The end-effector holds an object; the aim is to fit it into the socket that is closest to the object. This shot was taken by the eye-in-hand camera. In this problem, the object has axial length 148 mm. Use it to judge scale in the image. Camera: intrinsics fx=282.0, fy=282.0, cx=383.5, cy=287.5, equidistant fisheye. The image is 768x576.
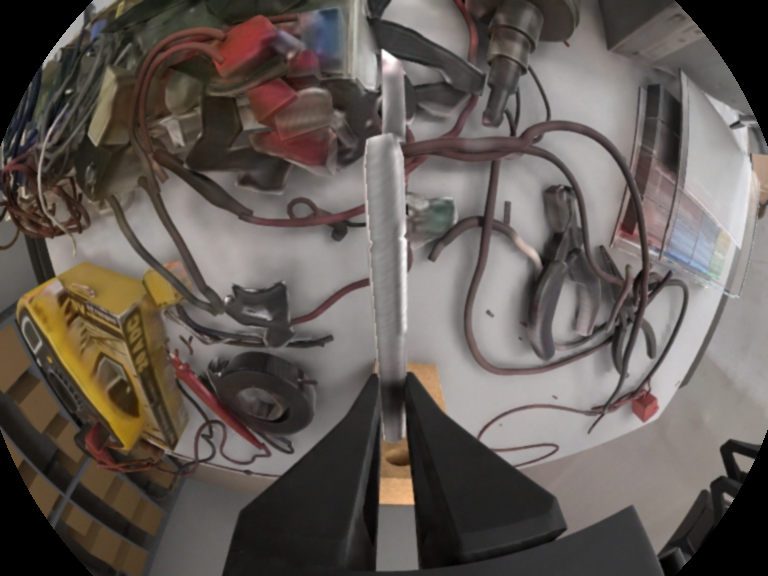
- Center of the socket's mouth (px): (399, 457)
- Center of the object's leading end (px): (393, 439)
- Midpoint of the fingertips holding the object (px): (392, 384)
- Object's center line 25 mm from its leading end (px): (392, 411)
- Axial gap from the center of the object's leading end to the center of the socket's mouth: 2.7 mm
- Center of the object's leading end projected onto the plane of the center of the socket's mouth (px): (392, 442)
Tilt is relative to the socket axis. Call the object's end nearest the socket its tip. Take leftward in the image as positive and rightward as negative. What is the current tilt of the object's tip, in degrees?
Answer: -9°
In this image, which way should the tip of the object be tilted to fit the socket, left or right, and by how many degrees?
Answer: Left, 9 degrees
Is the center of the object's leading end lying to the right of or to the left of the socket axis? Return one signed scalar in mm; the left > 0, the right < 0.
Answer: 5.9
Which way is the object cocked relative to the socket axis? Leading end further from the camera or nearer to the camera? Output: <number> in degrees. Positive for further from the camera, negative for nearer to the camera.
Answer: 8
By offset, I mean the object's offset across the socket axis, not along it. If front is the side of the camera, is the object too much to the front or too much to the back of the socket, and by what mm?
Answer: Too much to the back, 7.4 mm.
